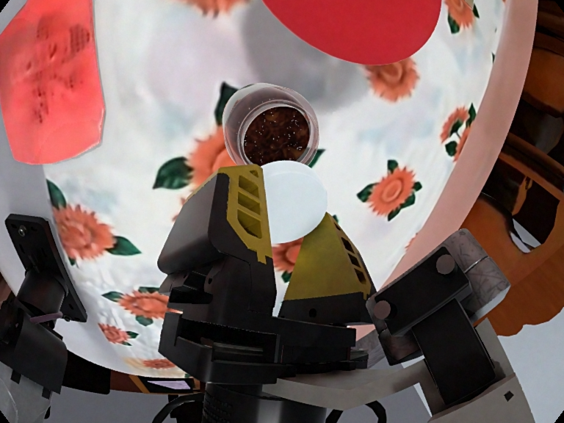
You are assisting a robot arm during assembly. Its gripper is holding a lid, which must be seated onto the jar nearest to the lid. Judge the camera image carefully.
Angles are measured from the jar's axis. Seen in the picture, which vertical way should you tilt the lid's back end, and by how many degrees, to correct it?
Up, 4°
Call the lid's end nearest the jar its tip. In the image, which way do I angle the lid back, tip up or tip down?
Tip down
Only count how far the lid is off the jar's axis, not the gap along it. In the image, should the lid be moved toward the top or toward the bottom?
Top
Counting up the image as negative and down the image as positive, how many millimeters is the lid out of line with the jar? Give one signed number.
+32.8 mm
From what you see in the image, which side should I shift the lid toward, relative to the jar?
The right
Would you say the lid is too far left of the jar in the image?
Yes
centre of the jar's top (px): [281, 143]
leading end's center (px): [280, 200]
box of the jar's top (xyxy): [239, 102, 319, 180]
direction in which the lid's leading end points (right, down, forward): [-0.20, -0.63, 0.75]
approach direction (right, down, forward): [-0.28, -0.56, 0.78]
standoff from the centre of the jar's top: 12.9 mm
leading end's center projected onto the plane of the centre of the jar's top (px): [275, 190]
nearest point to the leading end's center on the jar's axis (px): [287, 150]
